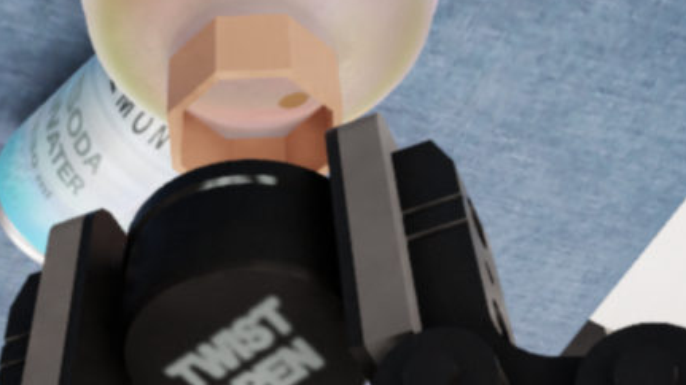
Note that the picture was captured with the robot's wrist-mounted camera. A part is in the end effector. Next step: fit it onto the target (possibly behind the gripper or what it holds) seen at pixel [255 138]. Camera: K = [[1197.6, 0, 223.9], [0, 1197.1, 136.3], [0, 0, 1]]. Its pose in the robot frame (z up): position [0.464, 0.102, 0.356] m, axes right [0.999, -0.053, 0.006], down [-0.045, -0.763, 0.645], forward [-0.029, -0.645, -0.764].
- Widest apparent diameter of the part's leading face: 255 px
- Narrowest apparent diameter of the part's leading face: 185 px
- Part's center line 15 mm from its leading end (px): (251, 345)
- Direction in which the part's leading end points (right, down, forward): [0.02, -0.61, 0.79]
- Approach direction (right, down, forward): [-0.01, -0.65, 0.76]
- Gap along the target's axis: 27 mm
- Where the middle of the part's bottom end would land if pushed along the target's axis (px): (247, 124)
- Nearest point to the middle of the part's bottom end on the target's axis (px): (260, 272)
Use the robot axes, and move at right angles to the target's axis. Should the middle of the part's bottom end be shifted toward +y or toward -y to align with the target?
-y
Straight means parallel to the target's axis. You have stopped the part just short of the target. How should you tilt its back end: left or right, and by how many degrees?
Right, 1.5°
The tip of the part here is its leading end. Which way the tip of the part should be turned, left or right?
It should be turned to the left.
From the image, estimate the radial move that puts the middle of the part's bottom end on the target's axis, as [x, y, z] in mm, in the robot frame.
[1.1, -2.8, 0.0]
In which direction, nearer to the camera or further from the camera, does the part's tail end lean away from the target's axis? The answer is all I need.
Nearer
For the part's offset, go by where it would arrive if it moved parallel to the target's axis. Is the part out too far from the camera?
No
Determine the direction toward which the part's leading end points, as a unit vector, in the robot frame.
[0.03, -0.04, -1.00]
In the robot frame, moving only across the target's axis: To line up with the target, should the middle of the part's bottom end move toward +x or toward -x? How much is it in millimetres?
+x, 1 mm
